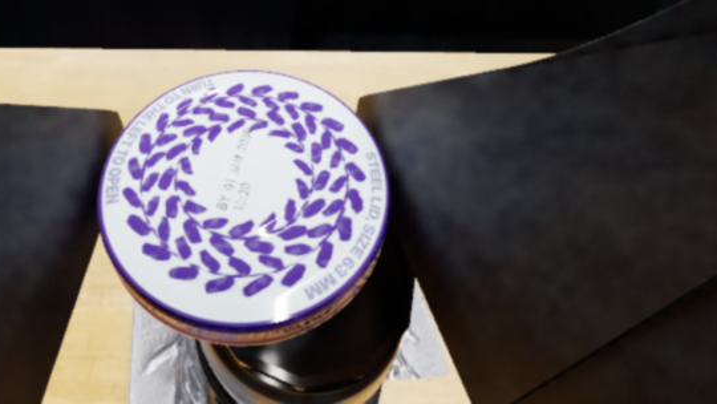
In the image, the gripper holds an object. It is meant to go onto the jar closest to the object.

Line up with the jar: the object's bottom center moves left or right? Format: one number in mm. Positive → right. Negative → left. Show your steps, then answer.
Bottom at (245, 189), jar at (304, 254)
Gap along the axis ≈ 22.7 mm
Pushed straight on, it lands at (248, 226)
Its miss has a component of 57.8 px left
Scale that way ≈ 3.54 px/mm
Offset = 57.8 / 3.54 = 16.3 mm
=> +16.3

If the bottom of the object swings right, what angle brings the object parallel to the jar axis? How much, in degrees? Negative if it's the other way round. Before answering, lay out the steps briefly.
Bottom at (245, 189)
10 mm back along its center line: (243, 167)
If it were straight, that would be at (244, 167)
The difference has a component of 0.1 px left
At about 4.45 px/mm, that's 0.1 / 4.45 = 0.0 mm
Its tail end leans asin(0.0 / 10) = 0° that way
=> 0

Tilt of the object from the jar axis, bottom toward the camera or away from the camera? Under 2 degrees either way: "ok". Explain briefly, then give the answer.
Bottom at (245, 189)
10 mm back along its center line: (243, 167)
If it were straight, that would be at (244, 167)
The difference has a component of 0.4 px away from the camera
At about 3.87 px/mm, that's 0.4 / 3.87 = 0.1 mm
Its tail end leans asin(0.1 / 10) = 1° that way, so its bottom points toward the camera
=> ok

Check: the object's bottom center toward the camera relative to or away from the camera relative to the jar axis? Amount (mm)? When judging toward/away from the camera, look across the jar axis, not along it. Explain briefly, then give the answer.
Bottom at (245, 189), jar at (304, 254)
Gap along the axis ≈ 22.7 mm
Pushed straight on, it lands at (248, 226)
Its miss has a component of 23.0 px away from the camera
Scale that way ≈ 3.46 px/mm
Offset = 23.0 / 3.46 = 6.6 mm
=> Away, 6.6 mm

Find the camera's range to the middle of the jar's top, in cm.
11.4 cm

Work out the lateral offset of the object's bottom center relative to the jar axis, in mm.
17.6 mm
